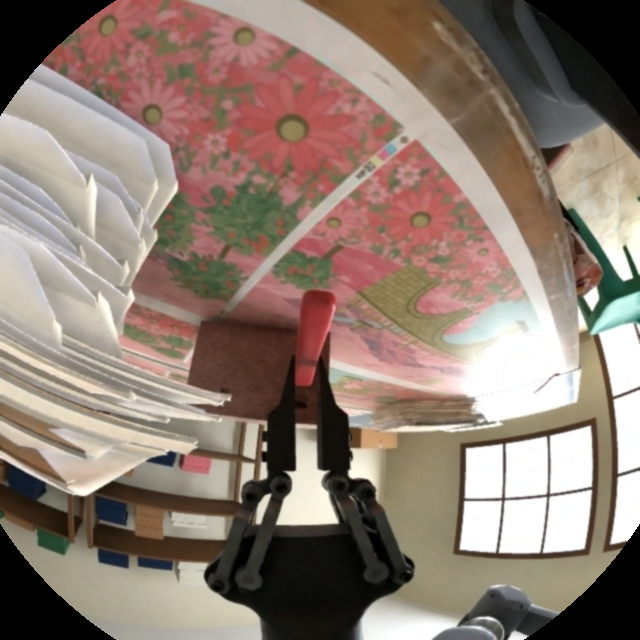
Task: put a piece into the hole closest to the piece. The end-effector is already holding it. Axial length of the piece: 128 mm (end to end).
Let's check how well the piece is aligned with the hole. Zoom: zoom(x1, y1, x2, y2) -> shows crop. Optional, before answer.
zoom(250, 330, 350, 430)
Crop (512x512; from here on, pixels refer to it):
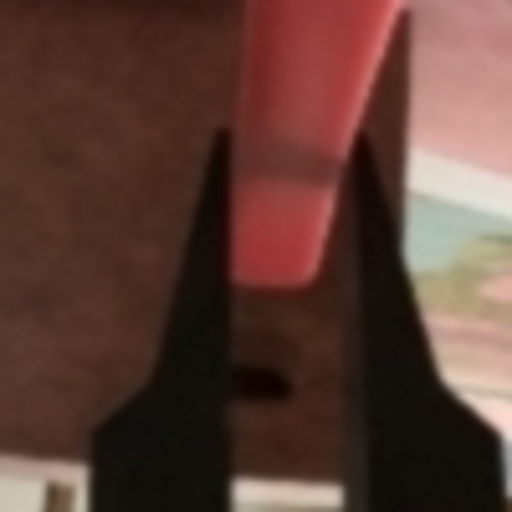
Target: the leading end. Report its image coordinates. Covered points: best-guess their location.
x=262, y=276
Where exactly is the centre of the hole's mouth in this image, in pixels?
x=241, y=363
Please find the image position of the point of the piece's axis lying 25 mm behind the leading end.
x=271, y=235
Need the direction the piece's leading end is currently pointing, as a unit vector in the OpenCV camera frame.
[-0.11, 0.44, 0.89]
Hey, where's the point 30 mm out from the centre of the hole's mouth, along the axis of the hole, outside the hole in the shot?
x=245, y=328
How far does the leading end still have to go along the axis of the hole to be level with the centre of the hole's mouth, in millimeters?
Hard to tell from nearly end-on: probably 1 to 23 mm. A look from the side would help.
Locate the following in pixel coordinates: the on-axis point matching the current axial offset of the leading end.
x=242, y=352
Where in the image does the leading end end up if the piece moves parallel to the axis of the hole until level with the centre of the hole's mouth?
x=260, y=290
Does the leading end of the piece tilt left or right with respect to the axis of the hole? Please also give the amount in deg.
0.8° left
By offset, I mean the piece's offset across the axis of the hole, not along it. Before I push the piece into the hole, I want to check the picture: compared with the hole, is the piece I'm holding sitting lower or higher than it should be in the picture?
higher
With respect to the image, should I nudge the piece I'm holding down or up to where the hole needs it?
down
